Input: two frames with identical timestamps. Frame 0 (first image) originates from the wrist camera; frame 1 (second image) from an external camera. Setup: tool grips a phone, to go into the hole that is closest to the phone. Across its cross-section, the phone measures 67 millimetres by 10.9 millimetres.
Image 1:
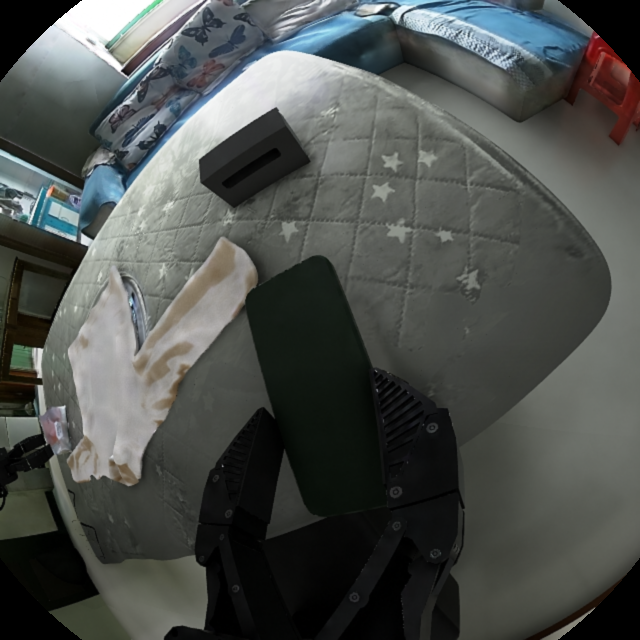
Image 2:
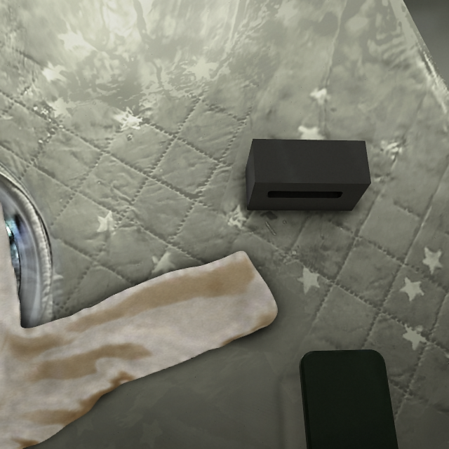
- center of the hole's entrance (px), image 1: (250, 168)
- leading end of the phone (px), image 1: (283, 274)
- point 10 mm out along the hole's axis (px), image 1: (252, 174)
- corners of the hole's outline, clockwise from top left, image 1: (220, 183), (275, 146), (282, 155), (228, 189)
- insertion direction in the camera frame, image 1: [-0.31, -0.91, 0.28]
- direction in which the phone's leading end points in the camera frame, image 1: [-0.31, -0.90, 0.31]
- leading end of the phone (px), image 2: (340, 351)
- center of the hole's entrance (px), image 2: (304, 194)
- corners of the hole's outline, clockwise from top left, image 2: (268, 190), (343, 191), (339, 198), (265, 197)
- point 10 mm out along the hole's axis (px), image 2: (305, 204)
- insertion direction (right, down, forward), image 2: [-0.03, -0.92, 0.39]
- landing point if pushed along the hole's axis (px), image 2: (322, 183)
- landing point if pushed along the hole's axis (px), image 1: (247, 149)
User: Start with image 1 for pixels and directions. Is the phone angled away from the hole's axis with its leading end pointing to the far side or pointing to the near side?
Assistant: far side
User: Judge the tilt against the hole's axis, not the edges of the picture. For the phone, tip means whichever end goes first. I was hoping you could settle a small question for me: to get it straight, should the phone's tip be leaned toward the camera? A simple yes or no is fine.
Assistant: Yes
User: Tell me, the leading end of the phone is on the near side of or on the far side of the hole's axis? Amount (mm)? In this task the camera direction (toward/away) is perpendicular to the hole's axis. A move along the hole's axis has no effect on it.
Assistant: near side, 26.1 mm
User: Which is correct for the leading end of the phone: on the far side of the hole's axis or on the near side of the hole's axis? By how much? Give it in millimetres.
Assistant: near side, 26.1 mm
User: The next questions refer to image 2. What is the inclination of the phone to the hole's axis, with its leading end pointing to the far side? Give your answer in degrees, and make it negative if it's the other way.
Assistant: 1.2
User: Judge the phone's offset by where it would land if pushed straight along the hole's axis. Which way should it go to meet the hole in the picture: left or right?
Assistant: Left
